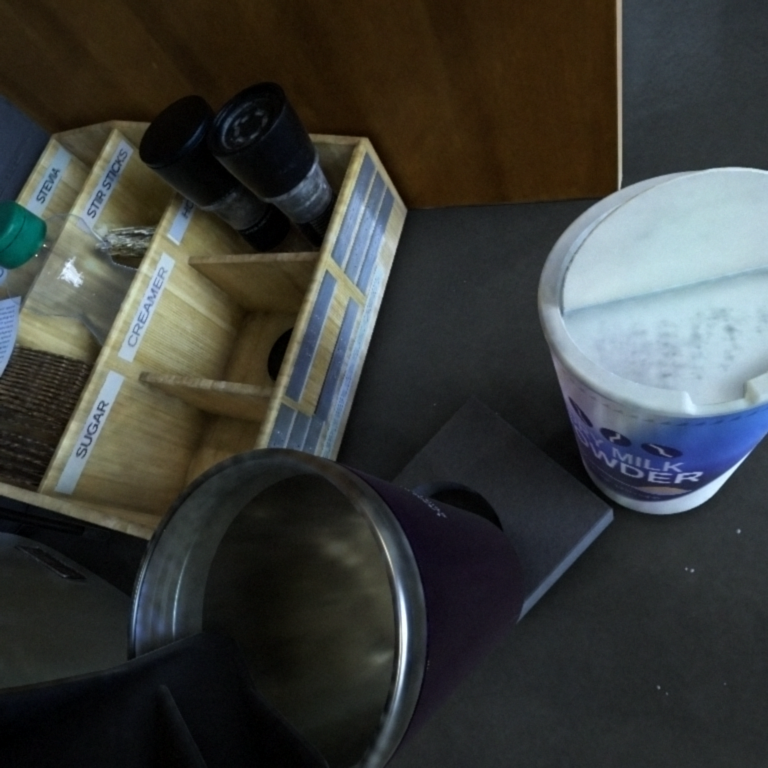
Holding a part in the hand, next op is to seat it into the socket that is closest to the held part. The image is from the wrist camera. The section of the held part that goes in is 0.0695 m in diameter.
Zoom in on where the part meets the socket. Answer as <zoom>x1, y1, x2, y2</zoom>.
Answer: <zoom>170, 298, 640, 768</zoom>
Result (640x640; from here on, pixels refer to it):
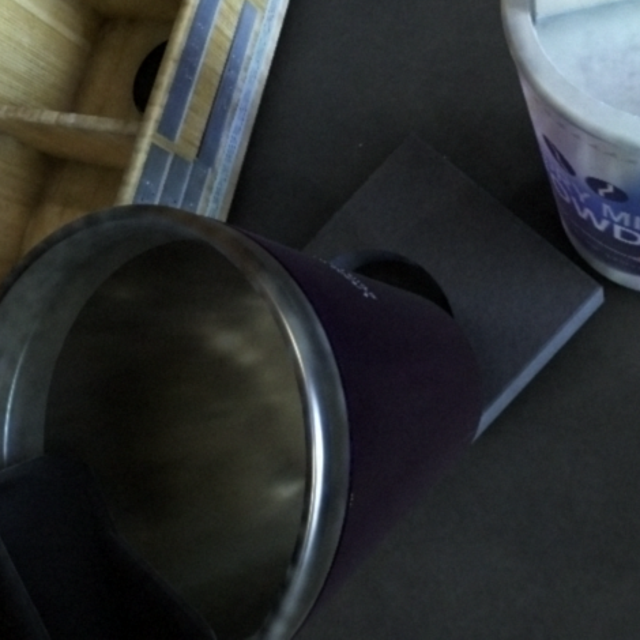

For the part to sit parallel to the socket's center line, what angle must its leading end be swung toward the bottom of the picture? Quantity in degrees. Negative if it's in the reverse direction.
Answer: 6

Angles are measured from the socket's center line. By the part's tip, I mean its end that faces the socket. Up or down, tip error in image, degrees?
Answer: Up 6°

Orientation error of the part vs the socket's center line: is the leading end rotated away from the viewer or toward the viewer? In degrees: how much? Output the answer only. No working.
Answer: 1° toward

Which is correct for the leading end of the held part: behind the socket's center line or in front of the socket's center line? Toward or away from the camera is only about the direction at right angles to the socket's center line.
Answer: In front

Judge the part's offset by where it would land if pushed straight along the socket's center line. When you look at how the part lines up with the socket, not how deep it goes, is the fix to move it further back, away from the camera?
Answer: Yes

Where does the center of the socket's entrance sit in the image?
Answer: [368, 336]

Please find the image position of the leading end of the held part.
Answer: [392, 383]

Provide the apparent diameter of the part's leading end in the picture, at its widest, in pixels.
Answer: 195

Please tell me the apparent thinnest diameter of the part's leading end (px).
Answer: 170

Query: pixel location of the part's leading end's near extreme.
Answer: [483, 408]

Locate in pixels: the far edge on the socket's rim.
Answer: [291, 317]

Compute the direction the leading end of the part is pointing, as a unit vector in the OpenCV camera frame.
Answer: [0.44, 0.27, 0.85]

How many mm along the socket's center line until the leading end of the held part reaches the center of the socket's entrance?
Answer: 15.7 mm

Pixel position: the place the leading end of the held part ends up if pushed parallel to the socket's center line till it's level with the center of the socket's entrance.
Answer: [403, 385]
